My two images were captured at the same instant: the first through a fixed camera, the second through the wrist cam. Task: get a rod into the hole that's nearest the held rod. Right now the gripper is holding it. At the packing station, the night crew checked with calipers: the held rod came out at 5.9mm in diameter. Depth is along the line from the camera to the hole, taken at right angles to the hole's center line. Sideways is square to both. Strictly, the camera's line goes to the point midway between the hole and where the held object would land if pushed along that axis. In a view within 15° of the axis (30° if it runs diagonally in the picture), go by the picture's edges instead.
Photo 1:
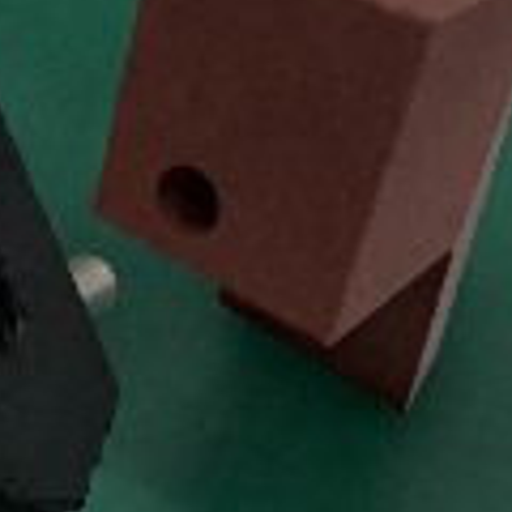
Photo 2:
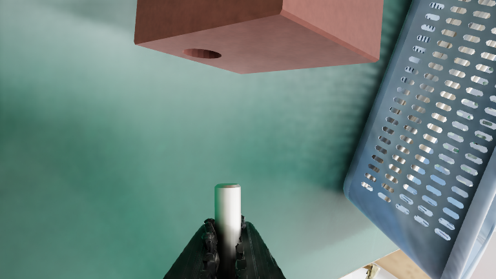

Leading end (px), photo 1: (93, 282)
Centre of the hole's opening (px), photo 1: (186, 201)
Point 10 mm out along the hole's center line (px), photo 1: (137, 228)
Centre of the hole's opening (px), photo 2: (202, 53)
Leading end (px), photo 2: (227, 184)
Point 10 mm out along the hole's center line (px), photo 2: (198, 98)
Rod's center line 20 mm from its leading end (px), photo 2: (228, 272)
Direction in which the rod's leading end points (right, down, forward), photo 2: [-0.01, -1.00, 0.02]
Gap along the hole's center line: 28.9 mm
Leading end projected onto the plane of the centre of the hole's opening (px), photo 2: (237, 58)
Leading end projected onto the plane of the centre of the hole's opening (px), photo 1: (246, 195)
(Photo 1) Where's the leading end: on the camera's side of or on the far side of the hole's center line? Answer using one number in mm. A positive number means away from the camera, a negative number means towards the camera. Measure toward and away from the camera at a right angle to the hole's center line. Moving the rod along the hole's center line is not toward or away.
-7.8
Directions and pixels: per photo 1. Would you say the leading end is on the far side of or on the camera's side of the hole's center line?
Camera's side
